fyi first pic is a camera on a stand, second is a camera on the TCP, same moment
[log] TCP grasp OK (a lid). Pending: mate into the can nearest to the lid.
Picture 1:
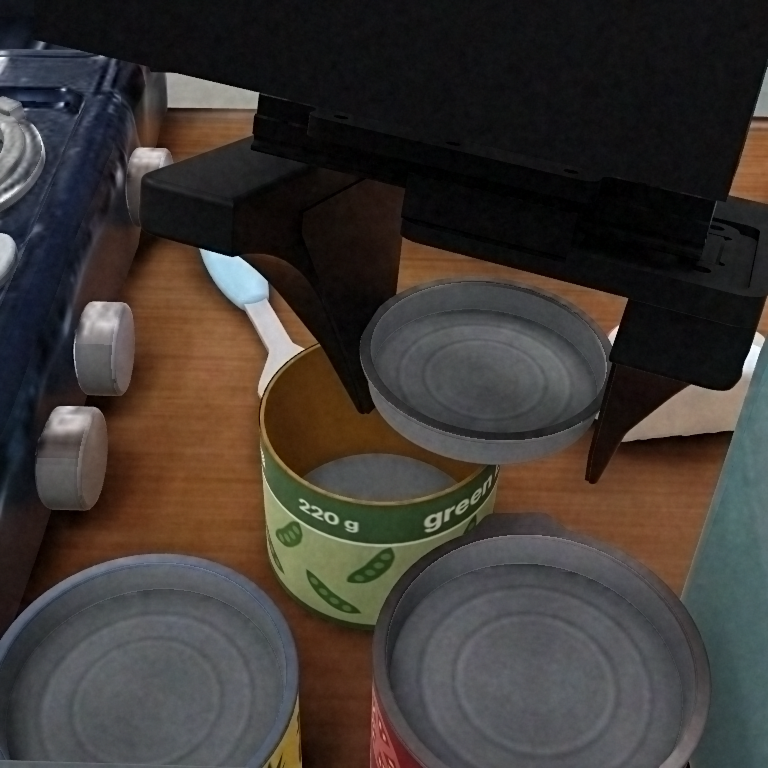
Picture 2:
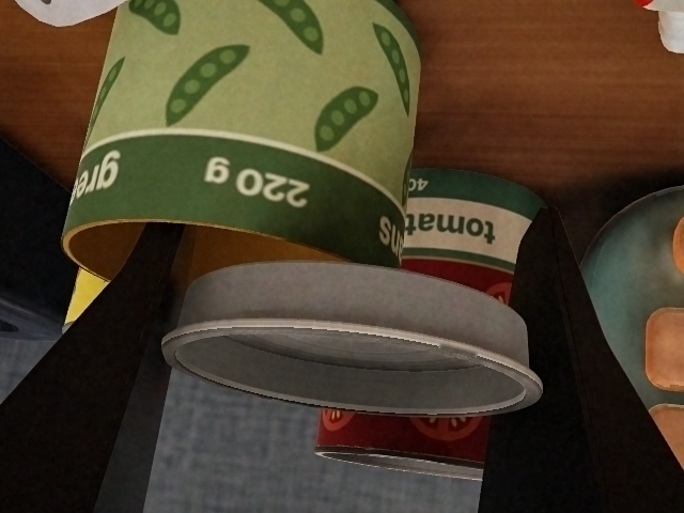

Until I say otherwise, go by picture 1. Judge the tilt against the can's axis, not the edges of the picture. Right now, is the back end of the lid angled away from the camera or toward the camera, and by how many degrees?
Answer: Away from the camera, 3 degrees
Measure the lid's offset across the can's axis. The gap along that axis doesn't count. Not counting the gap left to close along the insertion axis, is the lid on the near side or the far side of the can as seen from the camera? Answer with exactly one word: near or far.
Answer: far
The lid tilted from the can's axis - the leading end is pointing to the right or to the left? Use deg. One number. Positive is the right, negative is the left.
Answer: -1
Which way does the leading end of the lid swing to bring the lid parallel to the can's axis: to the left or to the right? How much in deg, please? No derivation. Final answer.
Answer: right, 1°
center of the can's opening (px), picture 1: (382, 411)
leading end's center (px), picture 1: (483, 384)
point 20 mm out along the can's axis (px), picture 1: (383, 353)
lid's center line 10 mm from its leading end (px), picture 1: (487, 353)
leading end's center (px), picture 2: (354, 320)
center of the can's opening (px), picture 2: (232, 280)
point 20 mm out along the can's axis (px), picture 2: (213, 385)
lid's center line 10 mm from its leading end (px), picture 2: (348, 376)
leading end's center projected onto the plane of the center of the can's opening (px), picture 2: (359, 283)
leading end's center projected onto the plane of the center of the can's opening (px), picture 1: (481, 402)
